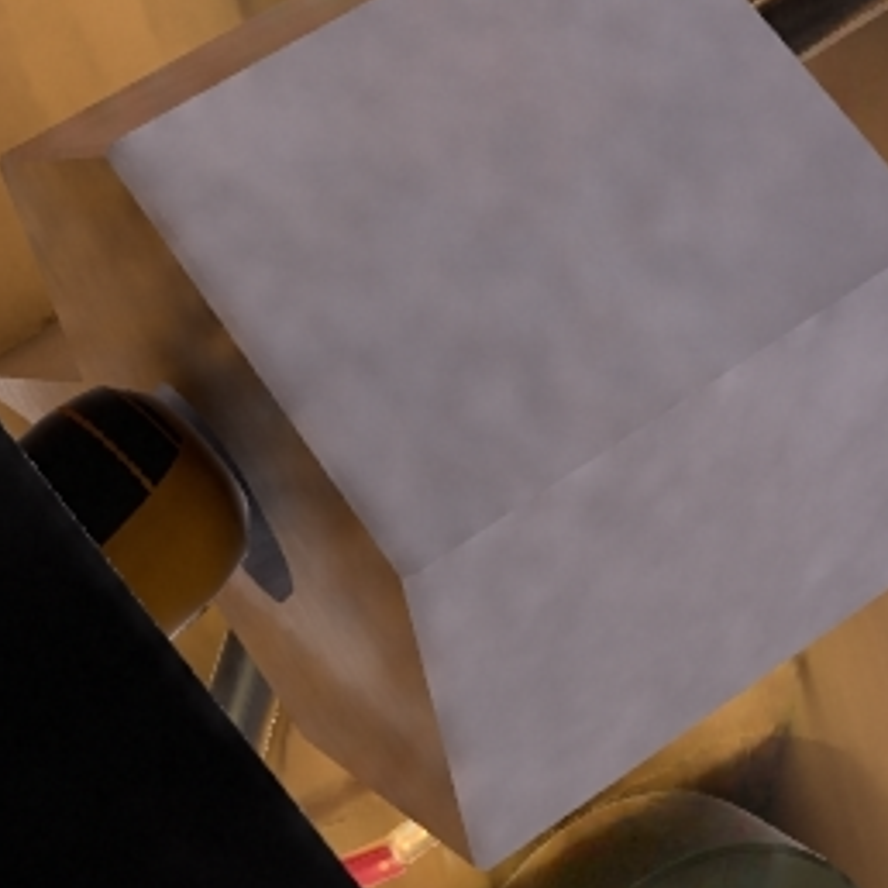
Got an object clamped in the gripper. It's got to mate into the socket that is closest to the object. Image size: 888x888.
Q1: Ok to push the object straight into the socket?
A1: No. Swing the object's tail end 10° toward the top of the picture, pivoting on its leading end. Move the object 3 mm toward the bottom of the picture and 5 mm further from the camera. Then push it straight in.
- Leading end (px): (201, 447)
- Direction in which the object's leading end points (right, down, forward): [0.73, -0.64, 0.24]

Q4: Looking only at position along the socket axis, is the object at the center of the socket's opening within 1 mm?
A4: Yes
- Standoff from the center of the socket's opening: 1 mm
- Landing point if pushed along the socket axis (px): (208, 442)
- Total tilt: 10°
